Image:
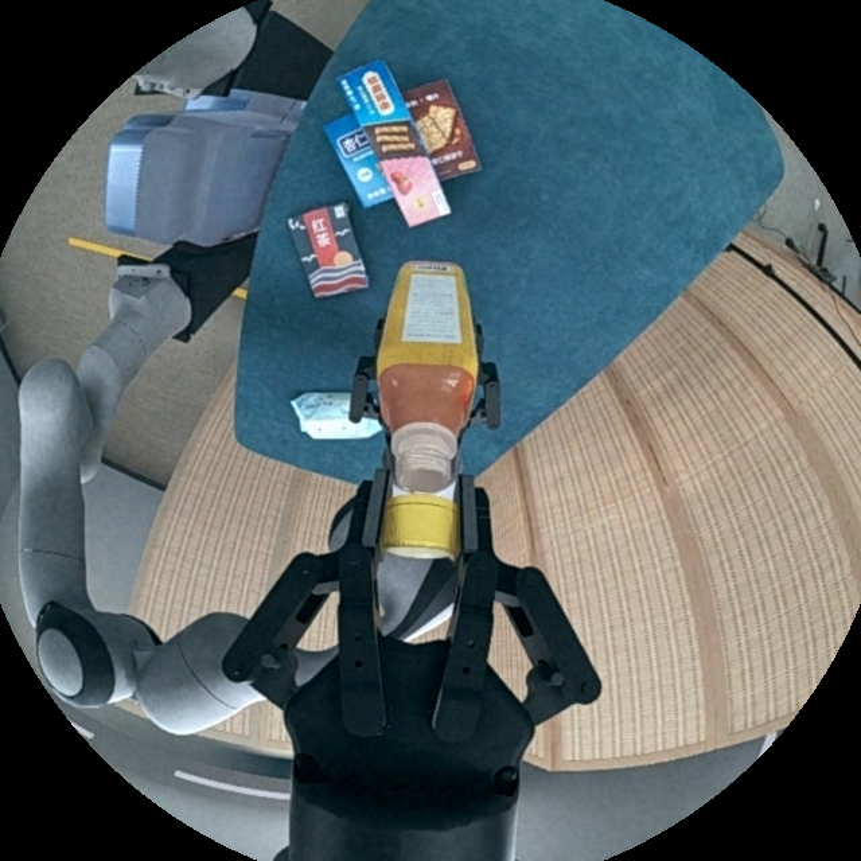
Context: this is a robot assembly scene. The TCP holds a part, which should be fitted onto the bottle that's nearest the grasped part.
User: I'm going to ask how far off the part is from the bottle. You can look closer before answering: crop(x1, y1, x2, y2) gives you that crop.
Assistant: crop(320, 410, 470, 560)
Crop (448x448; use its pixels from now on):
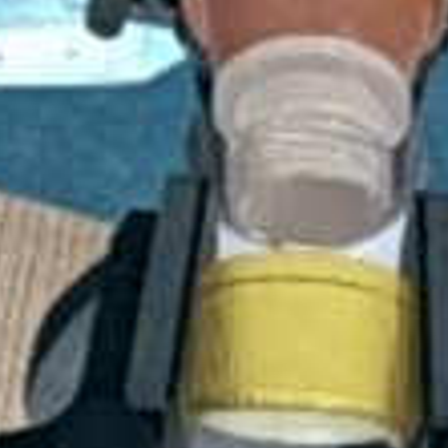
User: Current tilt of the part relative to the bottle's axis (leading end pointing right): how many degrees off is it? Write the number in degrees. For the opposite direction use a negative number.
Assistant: +2
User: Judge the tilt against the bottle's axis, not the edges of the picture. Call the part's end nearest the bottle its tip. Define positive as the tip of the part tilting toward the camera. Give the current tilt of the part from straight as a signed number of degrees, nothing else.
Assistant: 8
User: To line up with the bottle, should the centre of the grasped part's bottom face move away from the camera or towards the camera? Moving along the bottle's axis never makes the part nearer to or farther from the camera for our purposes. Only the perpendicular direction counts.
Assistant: Away
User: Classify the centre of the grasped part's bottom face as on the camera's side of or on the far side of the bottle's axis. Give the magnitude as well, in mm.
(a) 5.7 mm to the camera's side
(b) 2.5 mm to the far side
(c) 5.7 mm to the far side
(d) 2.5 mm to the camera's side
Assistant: d
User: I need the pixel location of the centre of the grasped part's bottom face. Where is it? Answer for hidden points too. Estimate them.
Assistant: [306, 285]
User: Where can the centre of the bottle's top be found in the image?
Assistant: [307, 213]
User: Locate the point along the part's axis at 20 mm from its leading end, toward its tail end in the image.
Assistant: [298, 418]
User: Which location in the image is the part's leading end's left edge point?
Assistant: [201, 278]
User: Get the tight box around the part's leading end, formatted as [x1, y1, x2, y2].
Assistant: [201, 247, 411, 316]
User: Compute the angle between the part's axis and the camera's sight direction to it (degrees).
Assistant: 72°
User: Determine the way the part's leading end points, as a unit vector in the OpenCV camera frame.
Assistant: [0.05, -0.85, 0.53]
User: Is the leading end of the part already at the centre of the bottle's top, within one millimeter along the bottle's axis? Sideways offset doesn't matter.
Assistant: No
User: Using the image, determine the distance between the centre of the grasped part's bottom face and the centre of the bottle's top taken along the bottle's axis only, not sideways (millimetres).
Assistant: 13.7 mm
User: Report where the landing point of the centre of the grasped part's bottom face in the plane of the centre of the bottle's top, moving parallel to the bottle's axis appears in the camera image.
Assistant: [309, 205]
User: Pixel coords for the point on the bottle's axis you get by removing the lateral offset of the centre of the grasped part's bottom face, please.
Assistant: [305, 292]
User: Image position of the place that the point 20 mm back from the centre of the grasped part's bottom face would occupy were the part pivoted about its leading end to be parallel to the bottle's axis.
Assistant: [302, 413]
